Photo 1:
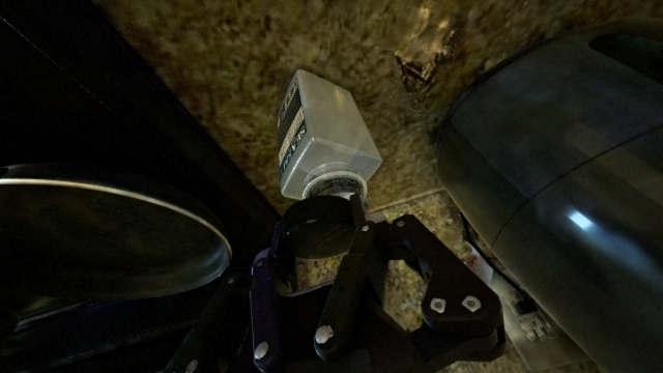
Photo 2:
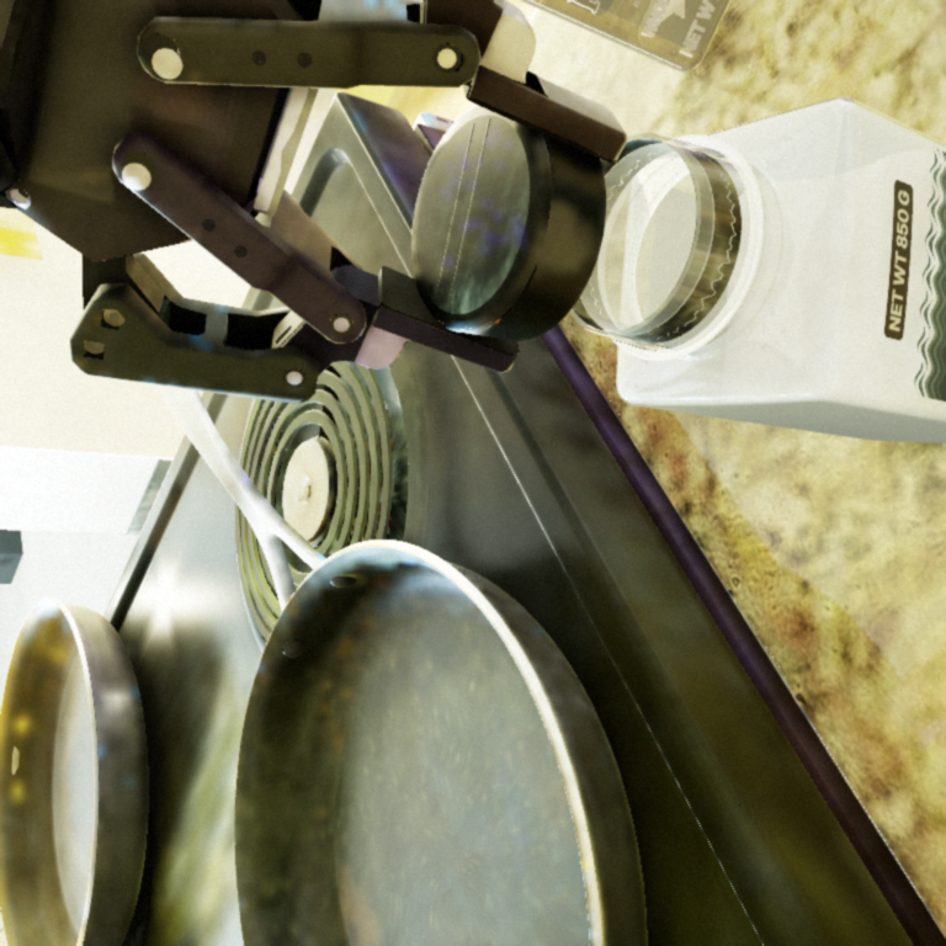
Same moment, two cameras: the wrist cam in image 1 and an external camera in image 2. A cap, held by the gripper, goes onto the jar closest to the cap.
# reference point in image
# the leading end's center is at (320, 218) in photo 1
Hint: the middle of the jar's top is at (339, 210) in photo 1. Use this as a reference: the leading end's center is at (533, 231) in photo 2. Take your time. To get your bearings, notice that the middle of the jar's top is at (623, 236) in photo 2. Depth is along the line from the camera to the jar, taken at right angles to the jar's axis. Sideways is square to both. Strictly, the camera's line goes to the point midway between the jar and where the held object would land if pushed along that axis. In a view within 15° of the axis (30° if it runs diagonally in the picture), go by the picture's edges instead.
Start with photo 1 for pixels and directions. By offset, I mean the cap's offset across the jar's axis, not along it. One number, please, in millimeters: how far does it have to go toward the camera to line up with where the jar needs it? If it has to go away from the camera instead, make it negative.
-13.1 mm
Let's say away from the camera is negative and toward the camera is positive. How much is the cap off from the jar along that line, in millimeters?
+13.1 mm
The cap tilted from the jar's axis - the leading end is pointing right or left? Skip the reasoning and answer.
right
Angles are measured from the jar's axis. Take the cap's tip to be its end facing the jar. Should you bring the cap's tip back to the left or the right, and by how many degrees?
The left, 2°
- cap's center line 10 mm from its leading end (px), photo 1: (322, 230)
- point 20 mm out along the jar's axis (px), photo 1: (344, 232)
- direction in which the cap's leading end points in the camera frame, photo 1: [-0.15, -0.75, 0.64]
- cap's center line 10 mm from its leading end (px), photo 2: (500, 223)
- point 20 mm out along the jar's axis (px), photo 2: (560, 218)
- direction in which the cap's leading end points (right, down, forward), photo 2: [0.82, 0.05, 0.57]
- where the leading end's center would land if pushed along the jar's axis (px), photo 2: (568, 240)
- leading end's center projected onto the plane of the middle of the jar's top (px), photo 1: (317, 205)
